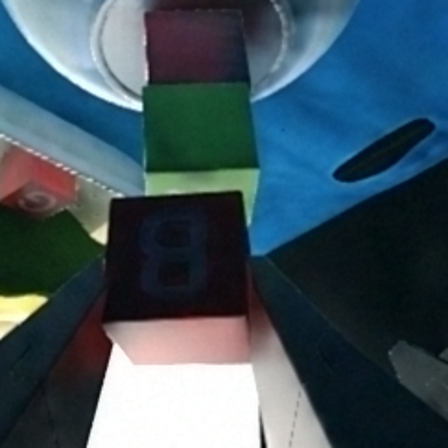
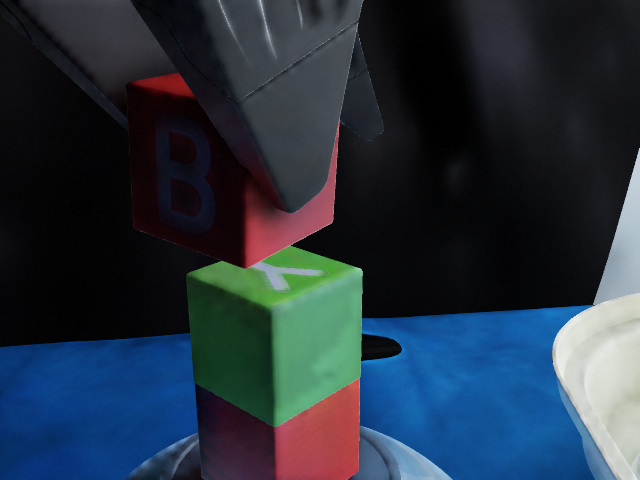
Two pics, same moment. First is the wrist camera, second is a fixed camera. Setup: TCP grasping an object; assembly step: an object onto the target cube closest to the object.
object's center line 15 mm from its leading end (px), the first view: (184, 283)
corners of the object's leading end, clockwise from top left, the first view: (108, 195), (242, 187), (251, 253), (139, 258)

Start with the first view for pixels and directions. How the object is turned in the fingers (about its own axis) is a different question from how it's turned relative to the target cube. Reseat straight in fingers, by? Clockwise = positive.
+8°
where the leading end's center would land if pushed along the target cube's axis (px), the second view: (239, 297)
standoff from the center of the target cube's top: 16 mm

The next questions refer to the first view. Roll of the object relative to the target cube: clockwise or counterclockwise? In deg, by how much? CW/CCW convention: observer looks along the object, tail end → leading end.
9 deg counterclockwise

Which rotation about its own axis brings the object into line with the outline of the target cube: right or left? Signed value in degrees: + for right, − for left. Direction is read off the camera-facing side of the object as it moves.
9
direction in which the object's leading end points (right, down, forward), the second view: [-0.05, 0.91, 0.40]
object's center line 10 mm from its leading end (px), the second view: (236, 180)

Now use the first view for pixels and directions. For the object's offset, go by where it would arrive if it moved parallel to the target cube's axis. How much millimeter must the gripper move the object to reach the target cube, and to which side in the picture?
4 mm to the right

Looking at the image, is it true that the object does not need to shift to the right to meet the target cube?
No
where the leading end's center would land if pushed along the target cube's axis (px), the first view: (181, 170)
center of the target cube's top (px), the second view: (274, 270)
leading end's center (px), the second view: (235, 226)

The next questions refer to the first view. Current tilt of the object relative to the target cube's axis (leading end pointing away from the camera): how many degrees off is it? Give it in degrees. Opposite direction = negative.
1

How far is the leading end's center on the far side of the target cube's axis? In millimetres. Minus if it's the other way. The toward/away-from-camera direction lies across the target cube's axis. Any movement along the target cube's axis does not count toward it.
-16

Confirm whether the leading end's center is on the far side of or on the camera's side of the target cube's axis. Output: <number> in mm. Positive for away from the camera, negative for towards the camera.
-16
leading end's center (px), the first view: (185, 226)
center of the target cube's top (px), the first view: (201, 203)
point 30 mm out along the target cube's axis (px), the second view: (271, 143)

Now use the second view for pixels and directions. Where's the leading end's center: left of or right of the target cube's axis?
left

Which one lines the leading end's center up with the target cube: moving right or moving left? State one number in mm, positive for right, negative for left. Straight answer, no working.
8
